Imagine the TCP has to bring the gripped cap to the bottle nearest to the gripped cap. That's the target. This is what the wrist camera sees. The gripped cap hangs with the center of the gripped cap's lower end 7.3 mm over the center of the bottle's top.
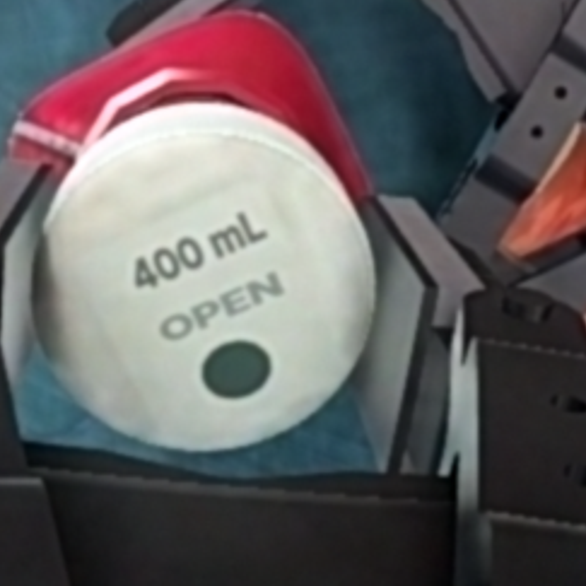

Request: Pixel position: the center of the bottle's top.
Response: (197, 191)

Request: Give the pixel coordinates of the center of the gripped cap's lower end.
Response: (201, 255)

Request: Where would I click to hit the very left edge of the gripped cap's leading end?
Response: (47, 254)

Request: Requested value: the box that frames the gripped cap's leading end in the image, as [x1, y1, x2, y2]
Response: [47, 102, 353, 393]

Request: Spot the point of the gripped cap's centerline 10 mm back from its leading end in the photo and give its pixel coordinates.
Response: (201, 281)

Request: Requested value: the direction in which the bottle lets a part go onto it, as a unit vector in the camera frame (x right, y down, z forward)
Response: [0.05, 0.06, 1.00]

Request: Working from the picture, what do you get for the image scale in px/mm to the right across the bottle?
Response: 7.2

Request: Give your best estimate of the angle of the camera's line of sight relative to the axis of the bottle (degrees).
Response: 1

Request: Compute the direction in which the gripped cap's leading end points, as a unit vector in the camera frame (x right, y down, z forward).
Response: [0.05, -0.22, 0.97]

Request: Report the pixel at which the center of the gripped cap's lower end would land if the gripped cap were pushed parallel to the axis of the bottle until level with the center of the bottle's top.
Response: (200, 252)

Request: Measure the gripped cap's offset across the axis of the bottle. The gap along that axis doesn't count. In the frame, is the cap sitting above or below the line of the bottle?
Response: Below

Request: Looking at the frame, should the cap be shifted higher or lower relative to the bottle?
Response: Higher

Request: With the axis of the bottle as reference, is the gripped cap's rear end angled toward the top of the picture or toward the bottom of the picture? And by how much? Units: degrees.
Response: 16° down

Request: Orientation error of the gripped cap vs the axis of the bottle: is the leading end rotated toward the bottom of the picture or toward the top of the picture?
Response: up

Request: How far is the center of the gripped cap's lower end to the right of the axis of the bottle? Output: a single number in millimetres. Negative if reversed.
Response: 0.5

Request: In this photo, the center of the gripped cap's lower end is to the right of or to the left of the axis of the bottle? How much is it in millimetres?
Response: 0.5 mm right
